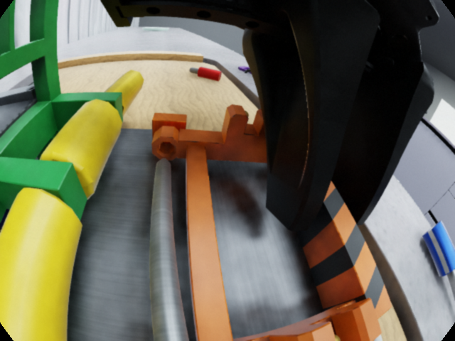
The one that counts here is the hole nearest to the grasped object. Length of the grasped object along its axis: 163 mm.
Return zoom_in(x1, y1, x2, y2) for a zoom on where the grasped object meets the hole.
zoom_in(120, 130, 220, 230)
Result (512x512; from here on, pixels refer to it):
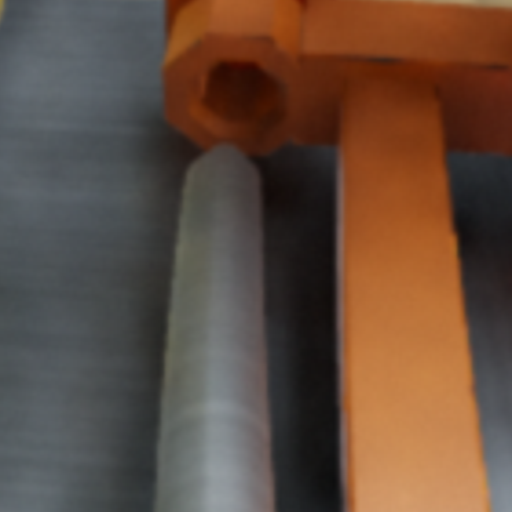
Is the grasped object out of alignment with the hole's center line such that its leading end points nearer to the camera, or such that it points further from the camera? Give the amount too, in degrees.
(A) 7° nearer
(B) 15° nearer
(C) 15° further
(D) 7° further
C
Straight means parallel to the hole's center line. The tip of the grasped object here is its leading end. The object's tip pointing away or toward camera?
away
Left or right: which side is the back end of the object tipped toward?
Right
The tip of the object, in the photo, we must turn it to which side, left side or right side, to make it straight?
right
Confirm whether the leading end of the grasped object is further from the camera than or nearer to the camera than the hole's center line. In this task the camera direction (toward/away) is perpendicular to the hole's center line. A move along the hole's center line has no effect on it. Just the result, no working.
Further
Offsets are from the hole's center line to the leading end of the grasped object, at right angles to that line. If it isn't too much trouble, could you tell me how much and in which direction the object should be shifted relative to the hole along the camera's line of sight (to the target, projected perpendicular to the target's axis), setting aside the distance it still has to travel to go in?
2.3 mm toward the camera
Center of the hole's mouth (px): (237, 98)
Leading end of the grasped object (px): (225, 155)
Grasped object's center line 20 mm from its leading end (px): (217, 292)
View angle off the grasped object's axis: 27°
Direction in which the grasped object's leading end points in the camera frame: [-0.26, -0.49, 0.83]
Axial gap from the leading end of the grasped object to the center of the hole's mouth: 4.8 mm
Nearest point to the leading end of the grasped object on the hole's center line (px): (231, 135)
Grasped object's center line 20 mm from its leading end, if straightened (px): (202, 346)
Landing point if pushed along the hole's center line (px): (230, 119)
